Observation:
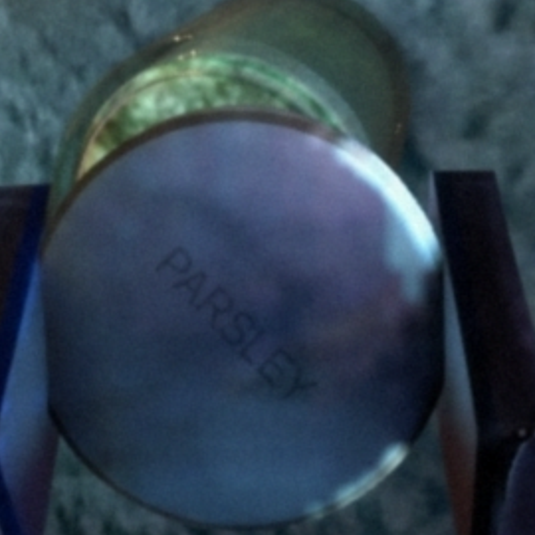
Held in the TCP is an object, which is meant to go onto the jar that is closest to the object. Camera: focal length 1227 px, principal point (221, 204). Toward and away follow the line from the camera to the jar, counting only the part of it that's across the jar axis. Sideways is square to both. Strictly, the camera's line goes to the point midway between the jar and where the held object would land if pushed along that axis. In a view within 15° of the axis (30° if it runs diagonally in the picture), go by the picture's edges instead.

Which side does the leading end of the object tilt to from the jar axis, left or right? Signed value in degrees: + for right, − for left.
-2
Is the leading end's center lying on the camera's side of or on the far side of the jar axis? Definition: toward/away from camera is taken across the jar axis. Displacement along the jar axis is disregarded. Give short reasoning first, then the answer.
Leading end at (241, 302), jar at (204, 219)
Gap along the axis ≈ 13.1 mm
Pushed straight on, it lands at (260, 265)
Its miss has a component of 10.2 px away from the camera
Scale that way ≈ 7.62 px/mm
Offset = 10.2 / 7.62 = 1.3 mm
Answer: far side
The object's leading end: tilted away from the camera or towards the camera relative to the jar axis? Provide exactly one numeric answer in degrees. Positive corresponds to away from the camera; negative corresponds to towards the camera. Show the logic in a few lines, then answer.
Leading end at (241, 302)
10 mm back along its center line: (238, 320)
If it were straight, that would be at (225, 335)
The difference has a component of 18.4 px towards the camera
At about 8.74 px/mm, that's 18.4 / 8.74 = 2.1 mm
Its tail end leans asin(2.1 / 10) = 12° that way, so its leading end points away from the camera
Answer: 12
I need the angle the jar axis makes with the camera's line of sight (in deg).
20
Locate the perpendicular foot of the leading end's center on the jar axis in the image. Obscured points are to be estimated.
(180, 252)
